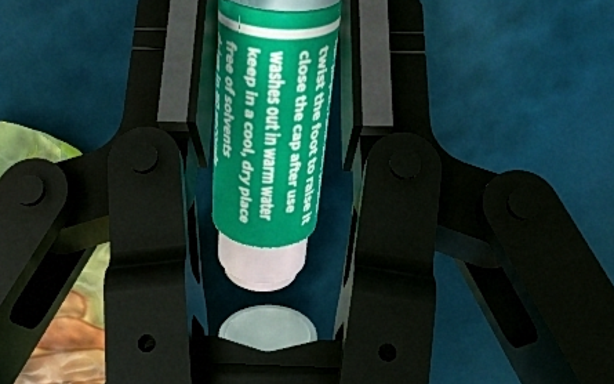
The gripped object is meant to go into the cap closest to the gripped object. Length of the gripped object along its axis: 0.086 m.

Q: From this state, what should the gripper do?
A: Tilt the gripped object's tail end 4° to the left and 6° away from the viewer, pivoting on its leading end. Move the gripped object 1 mm to the right and 2 mm toward the viewer. Then guide it straight in.
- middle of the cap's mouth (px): (267, 333)
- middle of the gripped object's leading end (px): (260, 268)
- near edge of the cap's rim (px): (268, 362)
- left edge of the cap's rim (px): (224, 334)
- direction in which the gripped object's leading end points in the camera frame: [-0.05, 0.86, 0.50]
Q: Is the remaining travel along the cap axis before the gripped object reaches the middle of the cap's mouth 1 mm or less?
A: no
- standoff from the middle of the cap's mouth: 19 mm
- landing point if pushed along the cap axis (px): (262, 328)
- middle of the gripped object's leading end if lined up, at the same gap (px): (266, 273)
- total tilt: 7°
